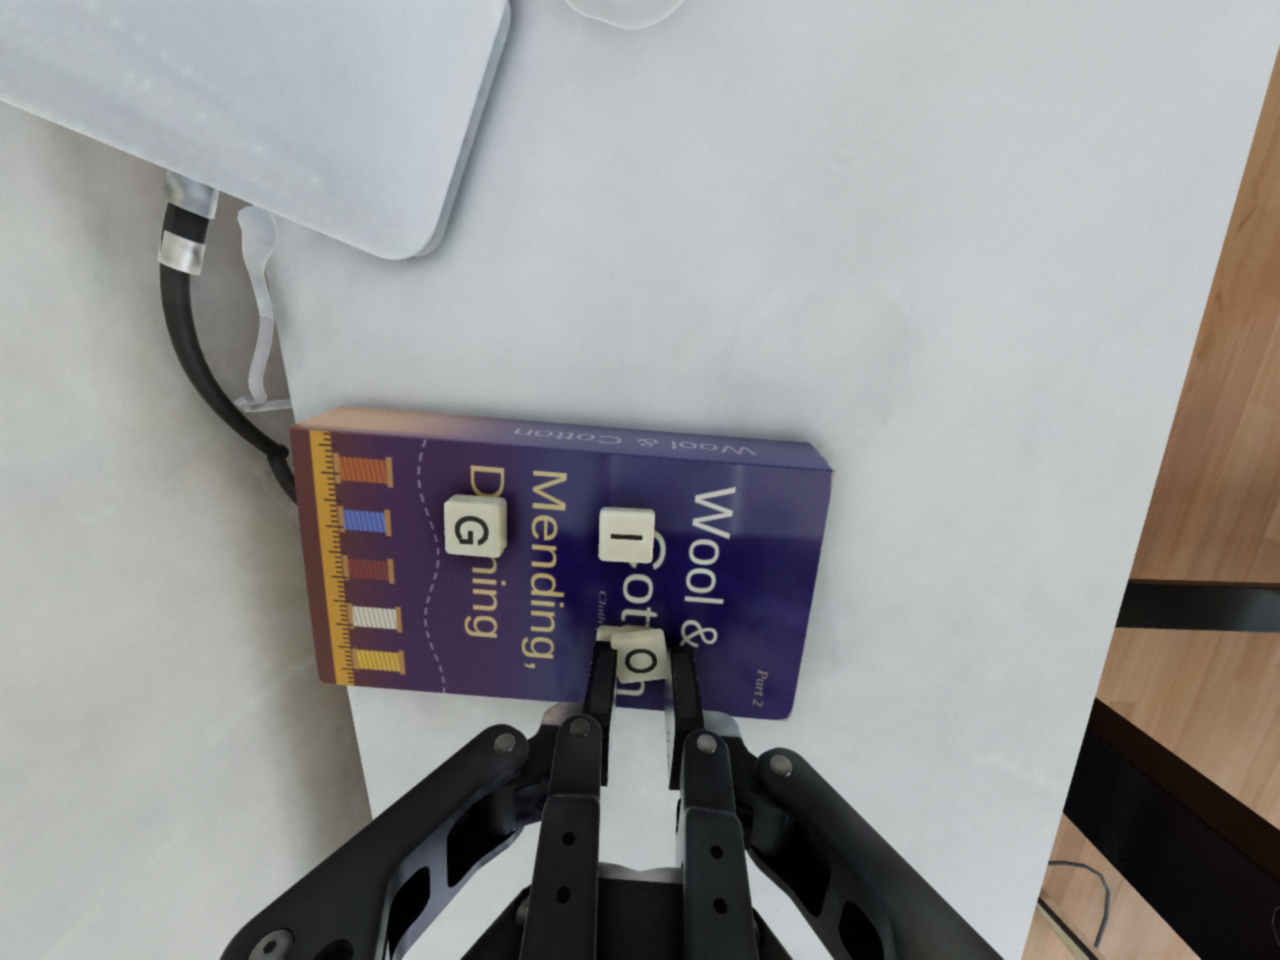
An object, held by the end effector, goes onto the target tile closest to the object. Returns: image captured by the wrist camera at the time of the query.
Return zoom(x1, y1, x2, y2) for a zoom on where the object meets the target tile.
zoom(590, 560, 750, 720)
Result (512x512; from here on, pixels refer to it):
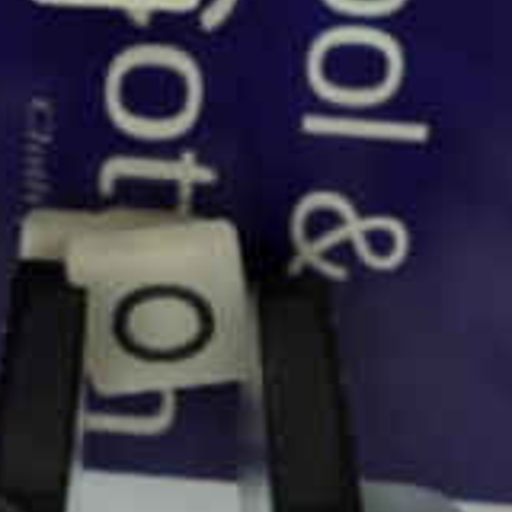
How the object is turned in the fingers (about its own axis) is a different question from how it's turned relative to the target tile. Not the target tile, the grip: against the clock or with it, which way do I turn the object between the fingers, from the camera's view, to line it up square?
with
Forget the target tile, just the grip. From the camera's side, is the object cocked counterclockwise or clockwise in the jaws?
counterclockwise
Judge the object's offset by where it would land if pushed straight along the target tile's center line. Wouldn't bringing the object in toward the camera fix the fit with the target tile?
No
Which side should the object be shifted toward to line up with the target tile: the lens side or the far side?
the far side
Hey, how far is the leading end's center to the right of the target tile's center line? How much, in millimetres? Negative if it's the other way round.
7.4
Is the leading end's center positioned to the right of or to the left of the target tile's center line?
Right
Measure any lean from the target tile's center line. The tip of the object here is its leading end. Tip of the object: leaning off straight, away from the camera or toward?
Toward
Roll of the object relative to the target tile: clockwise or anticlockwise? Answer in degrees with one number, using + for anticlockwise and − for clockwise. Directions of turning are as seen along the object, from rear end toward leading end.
14
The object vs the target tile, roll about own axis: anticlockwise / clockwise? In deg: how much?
Anticlockwise, 14°
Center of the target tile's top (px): [98, 306]
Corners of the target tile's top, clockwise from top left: [20, 227], [187, 240], [175, 384], [12, 371]
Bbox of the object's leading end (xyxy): [65, 216, 257, 373]
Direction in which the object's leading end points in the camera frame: [0.02, -0.31, 0.95]
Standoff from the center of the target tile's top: 1.9 mm
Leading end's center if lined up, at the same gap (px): [97, 317]
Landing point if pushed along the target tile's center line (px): [163, 286]
